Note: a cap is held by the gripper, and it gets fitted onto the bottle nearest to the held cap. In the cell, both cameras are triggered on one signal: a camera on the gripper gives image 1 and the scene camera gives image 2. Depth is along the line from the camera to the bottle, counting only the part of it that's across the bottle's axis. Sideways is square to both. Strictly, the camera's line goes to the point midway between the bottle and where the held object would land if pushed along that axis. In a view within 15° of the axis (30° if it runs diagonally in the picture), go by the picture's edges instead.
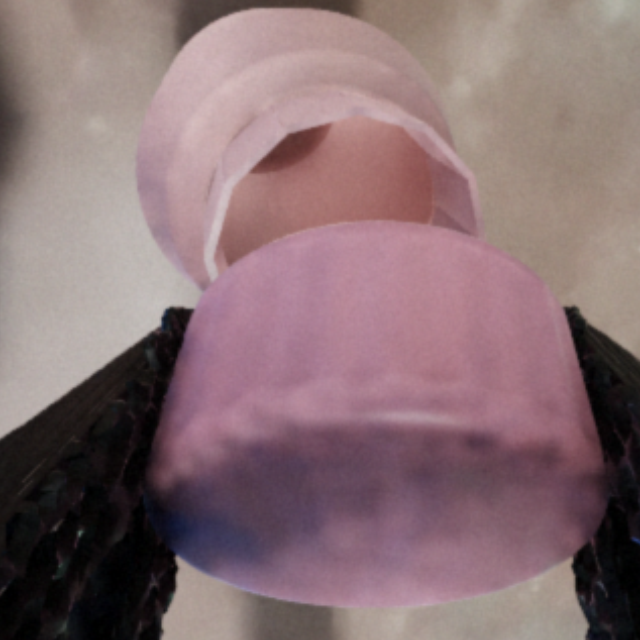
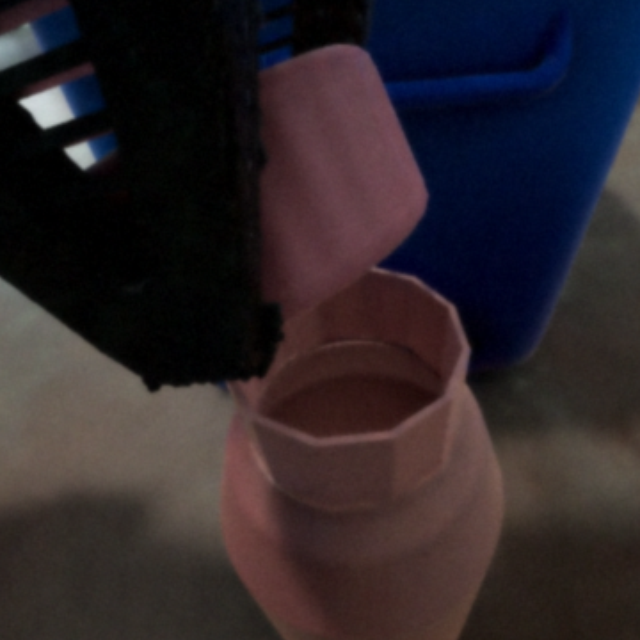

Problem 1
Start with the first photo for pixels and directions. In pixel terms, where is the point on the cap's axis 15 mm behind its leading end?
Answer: (379, 443)
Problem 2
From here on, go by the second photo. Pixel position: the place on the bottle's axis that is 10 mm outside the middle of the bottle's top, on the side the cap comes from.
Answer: (340, 299)
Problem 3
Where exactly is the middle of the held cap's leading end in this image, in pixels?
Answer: (290, 273)
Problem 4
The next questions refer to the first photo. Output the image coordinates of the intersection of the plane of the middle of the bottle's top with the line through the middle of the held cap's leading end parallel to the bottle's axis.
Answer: (355, 296)
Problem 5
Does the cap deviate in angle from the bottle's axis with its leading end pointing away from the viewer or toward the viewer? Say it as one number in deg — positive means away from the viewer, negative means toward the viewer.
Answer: -18
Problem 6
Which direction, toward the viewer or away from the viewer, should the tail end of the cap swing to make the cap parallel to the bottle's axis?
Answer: Toward
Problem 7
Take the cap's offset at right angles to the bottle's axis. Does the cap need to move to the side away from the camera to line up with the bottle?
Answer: No
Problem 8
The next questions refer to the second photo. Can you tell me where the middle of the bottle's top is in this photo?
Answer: (344, 338)
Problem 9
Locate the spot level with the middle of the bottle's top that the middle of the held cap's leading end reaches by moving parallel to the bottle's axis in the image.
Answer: (302, 336)
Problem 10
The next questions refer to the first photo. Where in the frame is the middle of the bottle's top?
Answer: (354, 249)
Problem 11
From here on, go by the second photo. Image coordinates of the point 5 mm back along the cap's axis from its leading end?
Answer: (275, 247)
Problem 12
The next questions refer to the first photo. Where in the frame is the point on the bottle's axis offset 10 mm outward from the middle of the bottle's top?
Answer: (369, 272)
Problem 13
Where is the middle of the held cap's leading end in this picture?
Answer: (379, 342)
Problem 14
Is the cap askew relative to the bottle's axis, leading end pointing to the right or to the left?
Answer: Right
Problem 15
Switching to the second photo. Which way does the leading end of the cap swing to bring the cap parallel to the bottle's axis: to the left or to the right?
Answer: Left
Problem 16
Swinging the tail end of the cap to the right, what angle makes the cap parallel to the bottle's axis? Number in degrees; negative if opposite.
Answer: 20
